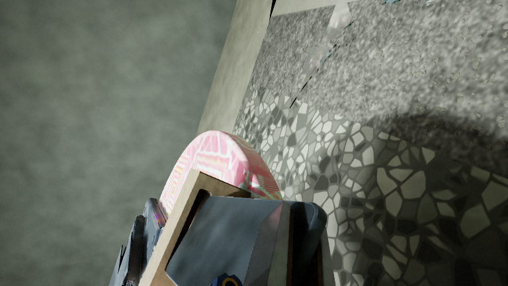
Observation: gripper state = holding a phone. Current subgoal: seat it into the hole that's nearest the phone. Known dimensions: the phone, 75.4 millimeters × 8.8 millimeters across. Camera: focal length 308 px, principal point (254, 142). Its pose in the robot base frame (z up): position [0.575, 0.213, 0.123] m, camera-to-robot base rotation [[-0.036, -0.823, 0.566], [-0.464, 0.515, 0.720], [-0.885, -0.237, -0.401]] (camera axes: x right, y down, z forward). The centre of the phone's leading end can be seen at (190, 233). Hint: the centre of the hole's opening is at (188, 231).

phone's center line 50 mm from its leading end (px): (209, 242)
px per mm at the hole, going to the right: 1.1
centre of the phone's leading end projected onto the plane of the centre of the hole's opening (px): (188, 230)
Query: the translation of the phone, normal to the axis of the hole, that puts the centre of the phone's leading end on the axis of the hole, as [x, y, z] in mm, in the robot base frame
[0.0, 0.0, 0.0]
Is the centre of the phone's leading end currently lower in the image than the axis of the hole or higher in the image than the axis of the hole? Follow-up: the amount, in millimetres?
0.0 mm
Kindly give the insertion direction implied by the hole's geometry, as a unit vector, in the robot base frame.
[0.54, 0.84, 0.00]
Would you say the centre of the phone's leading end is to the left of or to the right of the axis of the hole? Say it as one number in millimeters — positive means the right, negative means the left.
0.0
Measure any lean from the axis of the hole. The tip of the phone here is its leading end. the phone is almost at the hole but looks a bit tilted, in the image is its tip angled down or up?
its tip is angled down.
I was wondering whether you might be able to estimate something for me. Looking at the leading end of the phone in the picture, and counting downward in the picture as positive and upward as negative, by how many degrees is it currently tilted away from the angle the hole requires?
+8°
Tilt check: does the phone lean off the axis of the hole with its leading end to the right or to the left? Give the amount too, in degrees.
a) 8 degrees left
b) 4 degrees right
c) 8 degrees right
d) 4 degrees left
d
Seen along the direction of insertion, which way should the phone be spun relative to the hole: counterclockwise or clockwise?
It should be spun counterclockwise.
